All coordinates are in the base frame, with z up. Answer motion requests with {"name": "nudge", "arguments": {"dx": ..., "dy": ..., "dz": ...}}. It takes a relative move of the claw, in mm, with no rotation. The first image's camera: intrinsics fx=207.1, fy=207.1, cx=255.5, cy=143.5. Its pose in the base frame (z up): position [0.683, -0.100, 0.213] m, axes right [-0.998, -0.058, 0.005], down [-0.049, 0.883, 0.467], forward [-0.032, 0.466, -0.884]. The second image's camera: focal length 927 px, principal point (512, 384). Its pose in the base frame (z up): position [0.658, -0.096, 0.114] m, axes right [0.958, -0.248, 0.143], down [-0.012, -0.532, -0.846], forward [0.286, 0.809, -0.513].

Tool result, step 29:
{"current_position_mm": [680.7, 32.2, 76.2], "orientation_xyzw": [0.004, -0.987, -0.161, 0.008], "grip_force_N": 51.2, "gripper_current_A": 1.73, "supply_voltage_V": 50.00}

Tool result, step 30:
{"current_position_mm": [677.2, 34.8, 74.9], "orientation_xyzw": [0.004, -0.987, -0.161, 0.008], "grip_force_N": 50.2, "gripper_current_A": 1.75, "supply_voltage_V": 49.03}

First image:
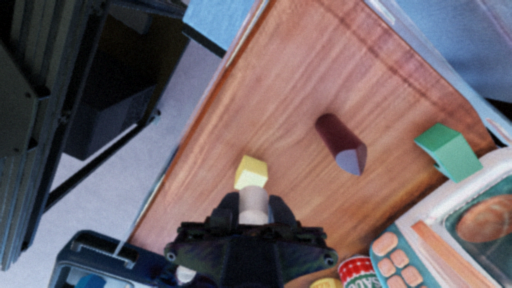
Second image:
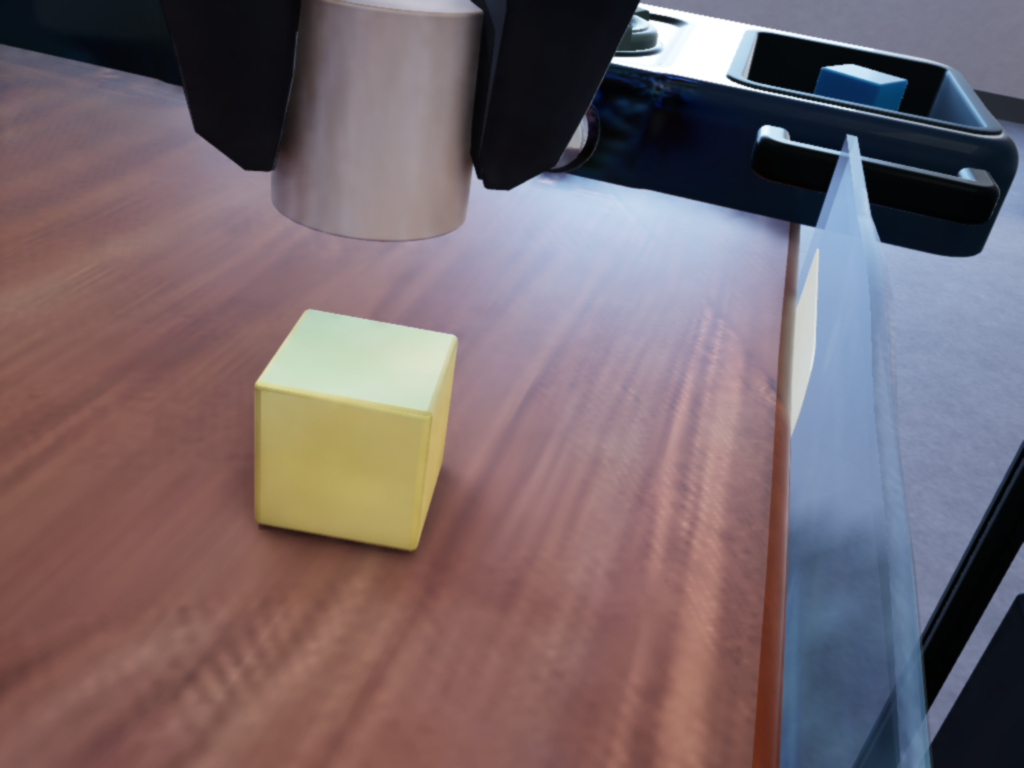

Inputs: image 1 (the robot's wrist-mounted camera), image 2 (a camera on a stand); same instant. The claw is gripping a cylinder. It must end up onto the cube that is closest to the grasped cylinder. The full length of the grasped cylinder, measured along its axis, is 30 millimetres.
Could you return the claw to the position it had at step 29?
{"name": "nudge", "arguments": {"dx": 3.5, "dy": -2.6, "dz": 1.3}}
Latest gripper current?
1.75 A
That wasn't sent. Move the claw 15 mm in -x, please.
{"name": "nudge", "arguments": {"dx": -15.0, "dy": 0.0, "dz": 0.0}}
